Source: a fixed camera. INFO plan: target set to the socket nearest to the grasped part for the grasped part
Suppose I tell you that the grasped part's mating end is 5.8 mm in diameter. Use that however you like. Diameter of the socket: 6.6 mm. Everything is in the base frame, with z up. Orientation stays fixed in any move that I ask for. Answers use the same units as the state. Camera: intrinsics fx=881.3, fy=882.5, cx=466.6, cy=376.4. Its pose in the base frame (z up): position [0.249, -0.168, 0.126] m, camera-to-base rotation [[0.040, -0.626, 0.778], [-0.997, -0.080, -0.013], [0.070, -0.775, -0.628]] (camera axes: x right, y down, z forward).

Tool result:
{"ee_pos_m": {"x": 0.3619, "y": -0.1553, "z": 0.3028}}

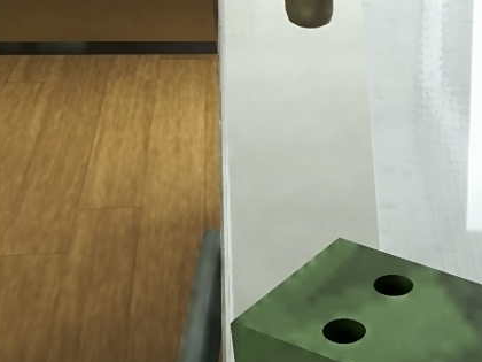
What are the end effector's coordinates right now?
{"x": 0.3619, "y": -0.1553, "z": 0.3028}
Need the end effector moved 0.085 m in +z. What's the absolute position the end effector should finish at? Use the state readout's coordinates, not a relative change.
{"x": 0.3619, "y": -0.1553, "z": 0.3878}
